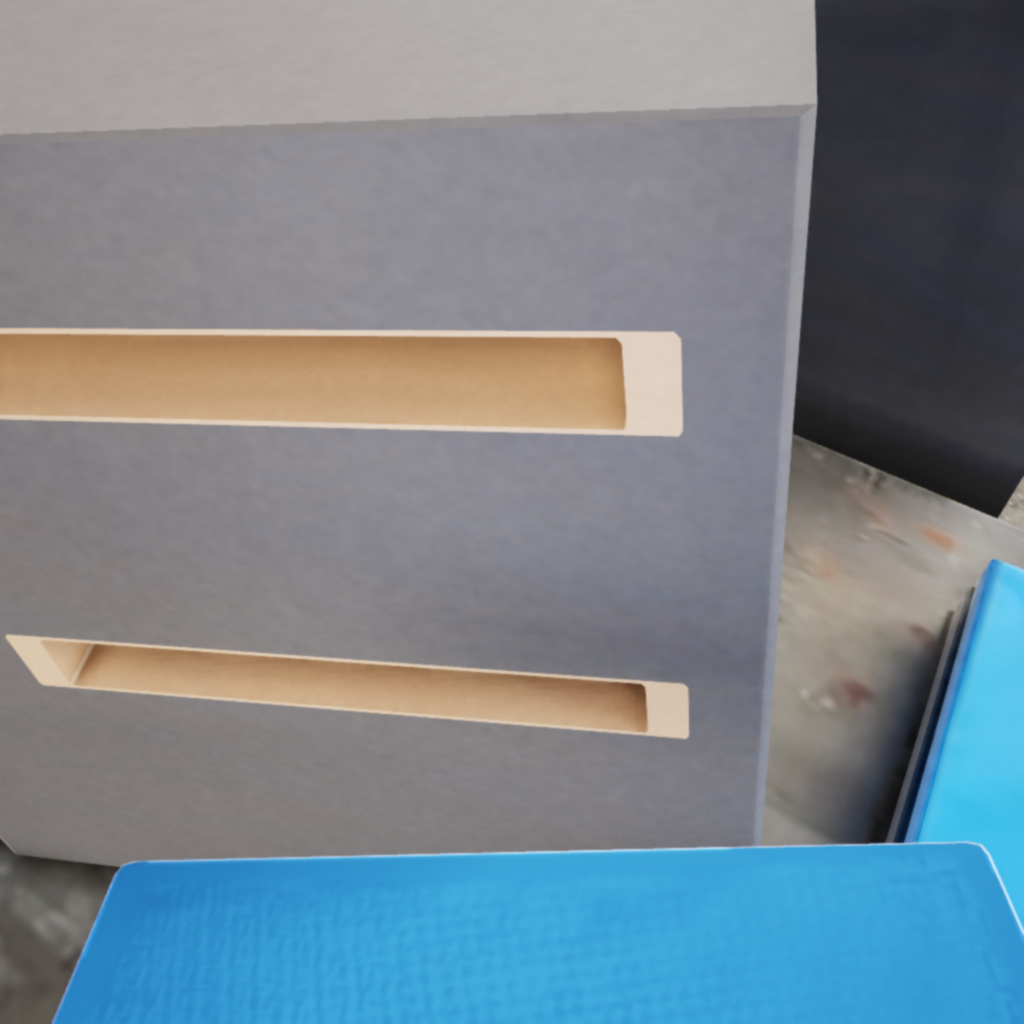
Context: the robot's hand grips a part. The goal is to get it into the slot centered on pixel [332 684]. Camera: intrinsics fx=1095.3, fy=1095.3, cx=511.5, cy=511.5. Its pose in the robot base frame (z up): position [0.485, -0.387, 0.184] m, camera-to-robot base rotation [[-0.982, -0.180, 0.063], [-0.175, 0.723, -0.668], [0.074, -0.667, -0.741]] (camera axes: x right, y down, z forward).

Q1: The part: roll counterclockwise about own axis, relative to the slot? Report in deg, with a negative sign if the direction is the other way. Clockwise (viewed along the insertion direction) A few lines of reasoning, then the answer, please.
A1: Across its leading end, its midline runs from x=143, y=874 to x=976, y=869
Matched to the slot, that would run from x=149, y=889 to x=980, y=853
So it's rolled about 3° clockwise
So: -3
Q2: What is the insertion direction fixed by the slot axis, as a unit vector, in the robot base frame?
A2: [0.00, -1.00, 0.00]
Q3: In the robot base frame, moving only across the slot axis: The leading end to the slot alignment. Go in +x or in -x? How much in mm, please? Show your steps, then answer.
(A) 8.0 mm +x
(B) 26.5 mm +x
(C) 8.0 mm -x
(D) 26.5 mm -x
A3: Move right ≈ -24.2 mm, along [-0.99, 0.00, -0.11]
Move away from the camera ≈ 23.4 mm, along [0.11, 0.00, -0.99]
x: -24.2 × -0.99 + 23.4 × 0.11 = 26.5 mm
So: B
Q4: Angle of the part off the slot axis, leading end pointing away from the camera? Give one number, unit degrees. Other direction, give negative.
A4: +14
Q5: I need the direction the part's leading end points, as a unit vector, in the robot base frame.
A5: [0.12, -0.96, -0.23]
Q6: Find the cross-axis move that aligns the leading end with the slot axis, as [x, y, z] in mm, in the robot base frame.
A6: [26.7, 0.0, -20.6]
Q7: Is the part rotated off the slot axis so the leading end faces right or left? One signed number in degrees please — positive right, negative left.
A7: -6
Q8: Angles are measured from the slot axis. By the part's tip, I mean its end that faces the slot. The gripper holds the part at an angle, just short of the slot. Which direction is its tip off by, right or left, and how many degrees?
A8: Left, 6 degrees
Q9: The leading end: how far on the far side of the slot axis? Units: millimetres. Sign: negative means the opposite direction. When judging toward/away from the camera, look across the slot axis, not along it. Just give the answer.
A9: -23.4
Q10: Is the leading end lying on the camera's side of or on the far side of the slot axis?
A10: camera's side
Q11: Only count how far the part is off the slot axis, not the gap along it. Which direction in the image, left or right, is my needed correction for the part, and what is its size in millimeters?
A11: Left, 24.2 mm
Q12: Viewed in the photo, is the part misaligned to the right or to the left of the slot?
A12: Right
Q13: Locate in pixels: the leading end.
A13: x=551, y=871
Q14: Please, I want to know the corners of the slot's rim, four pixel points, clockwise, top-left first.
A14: x=38, y=639, x=645, y=684, x=648, y=732, x=70, y=685
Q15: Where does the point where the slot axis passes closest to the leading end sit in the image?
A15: x=256, y=907
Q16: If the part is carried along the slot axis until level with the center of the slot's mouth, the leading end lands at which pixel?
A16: x=592, y=619
